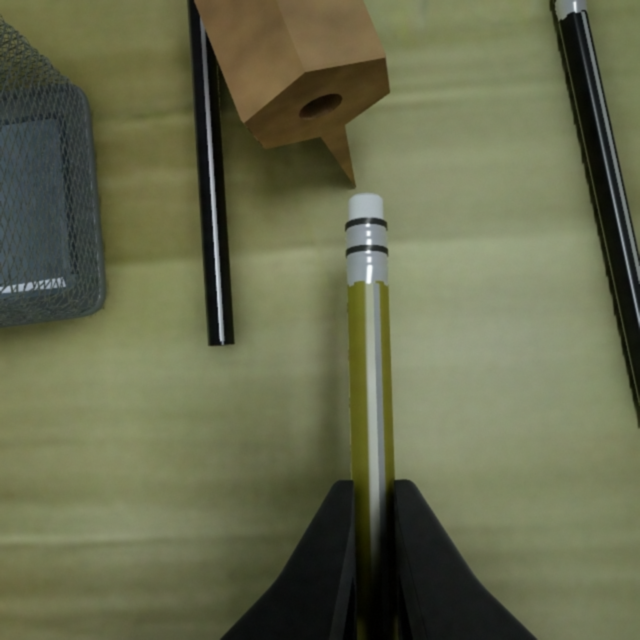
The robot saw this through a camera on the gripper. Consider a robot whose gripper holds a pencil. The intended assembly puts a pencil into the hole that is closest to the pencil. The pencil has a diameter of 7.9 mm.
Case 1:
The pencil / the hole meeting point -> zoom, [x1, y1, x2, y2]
[190, 20, 530, 360]
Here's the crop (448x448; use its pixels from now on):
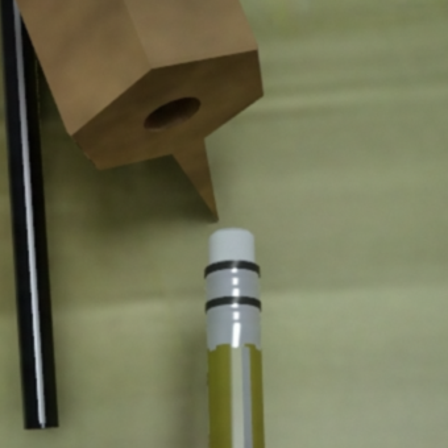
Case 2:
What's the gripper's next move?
Tilt the pencil's back end 19° right and 9° farther from the camera, pivoting on its leading end. Move the pencil 1.4 mm left and 5.0 mm closer to the camera. Then slide it straight in.
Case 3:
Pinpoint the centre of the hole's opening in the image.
(172, 114)
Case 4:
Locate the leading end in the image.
(231, 234)
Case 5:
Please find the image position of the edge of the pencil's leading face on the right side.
(254, 232)
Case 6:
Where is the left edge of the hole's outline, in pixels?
(143, 127)
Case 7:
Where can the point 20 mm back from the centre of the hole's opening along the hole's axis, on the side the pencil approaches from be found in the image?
(224, 244)
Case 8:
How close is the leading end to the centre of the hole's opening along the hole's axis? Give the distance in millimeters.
17.8 mm
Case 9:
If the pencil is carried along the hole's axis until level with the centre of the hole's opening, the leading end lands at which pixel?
(185, 123)
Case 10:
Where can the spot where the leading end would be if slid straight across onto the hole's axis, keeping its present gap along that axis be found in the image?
(219, 230)
